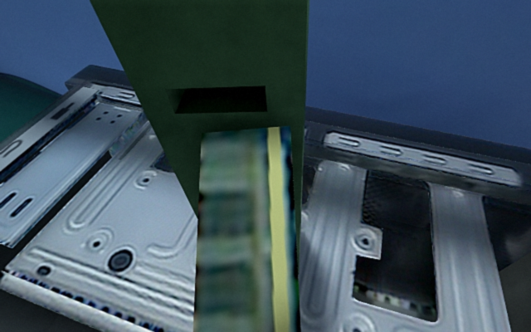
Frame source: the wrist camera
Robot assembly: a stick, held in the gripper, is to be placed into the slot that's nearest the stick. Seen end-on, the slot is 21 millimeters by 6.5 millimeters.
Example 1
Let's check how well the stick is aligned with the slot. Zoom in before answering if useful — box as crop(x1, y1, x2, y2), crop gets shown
crop(90, 20, 400, 330)
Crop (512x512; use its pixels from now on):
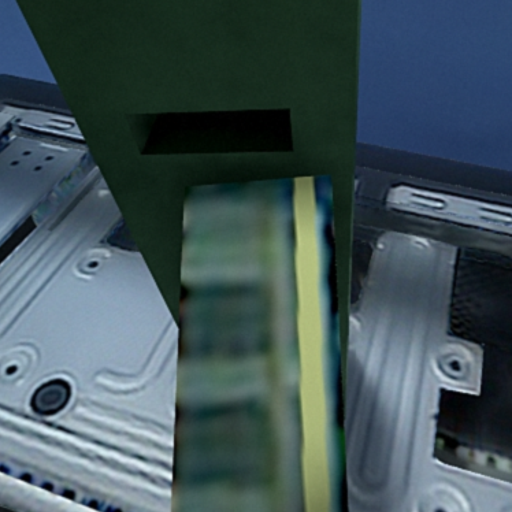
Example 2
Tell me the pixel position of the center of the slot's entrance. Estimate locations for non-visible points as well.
(211, 133)
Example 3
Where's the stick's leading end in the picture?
(258, 184)
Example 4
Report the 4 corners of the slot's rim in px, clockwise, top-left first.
(124, 114), (289, 108), (293, 151), (140, 155)
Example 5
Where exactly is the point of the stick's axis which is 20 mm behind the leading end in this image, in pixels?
(260, 360)
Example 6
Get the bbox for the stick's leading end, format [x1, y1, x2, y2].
[184, 174, 331, 193]
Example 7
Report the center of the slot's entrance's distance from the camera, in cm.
6.3 cm
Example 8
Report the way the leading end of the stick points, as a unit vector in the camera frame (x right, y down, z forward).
[-0.03, -0.96, 0.27]
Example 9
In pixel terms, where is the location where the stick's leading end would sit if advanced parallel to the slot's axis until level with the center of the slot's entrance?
(265, 137)
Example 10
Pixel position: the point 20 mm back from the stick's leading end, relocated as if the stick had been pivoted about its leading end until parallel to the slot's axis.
(236, 335)
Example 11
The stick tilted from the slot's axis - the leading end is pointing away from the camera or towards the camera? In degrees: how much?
24° towards
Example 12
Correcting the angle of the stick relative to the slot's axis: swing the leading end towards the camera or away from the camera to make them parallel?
away
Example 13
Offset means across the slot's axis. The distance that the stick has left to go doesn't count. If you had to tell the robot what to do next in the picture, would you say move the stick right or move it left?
I'd say move it left.
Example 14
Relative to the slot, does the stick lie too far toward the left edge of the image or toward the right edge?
It lies too far toward the right edge.
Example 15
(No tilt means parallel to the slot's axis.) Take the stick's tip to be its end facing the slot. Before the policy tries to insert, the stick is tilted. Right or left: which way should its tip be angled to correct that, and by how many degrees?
Right, 11 degrees
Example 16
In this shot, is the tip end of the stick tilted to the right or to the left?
It's tilted to the left.
